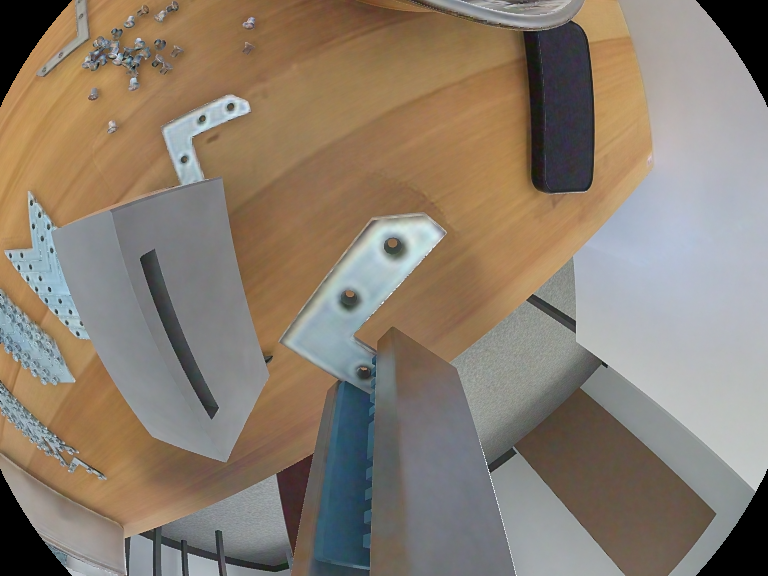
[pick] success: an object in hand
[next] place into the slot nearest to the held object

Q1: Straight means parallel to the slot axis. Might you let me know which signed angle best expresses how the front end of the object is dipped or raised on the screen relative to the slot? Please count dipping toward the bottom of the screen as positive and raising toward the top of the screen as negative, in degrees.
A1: +5°
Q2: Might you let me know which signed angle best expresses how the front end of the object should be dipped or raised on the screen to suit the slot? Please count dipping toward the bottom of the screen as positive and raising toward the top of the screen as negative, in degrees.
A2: -5°
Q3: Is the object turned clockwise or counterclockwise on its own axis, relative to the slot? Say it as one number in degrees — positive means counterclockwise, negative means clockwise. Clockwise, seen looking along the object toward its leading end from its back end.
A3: -1
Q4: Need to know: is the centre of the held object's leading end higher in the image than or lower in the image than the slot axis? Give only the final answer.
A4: higher
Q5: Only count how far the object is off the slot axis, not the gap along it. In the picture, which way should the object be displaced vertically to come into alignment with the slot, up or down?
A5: Down
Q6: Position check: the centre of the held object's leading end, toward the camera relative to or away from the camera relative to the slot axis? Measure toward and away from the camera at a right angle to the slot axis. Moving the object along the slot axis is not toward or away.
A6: away
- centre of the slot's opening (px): [181, 347]
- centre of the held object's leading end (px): [278, 340]
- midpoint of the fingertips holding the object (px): [390, 384]
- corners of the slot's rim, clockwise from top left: [139, 257], [154, 248], [219, 407], [211, 420]
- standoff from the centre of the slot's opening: 26.9 mm
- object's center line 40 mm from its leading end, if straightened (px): [443, 344]
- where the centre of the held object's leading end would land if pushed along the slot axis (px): [197, 333]
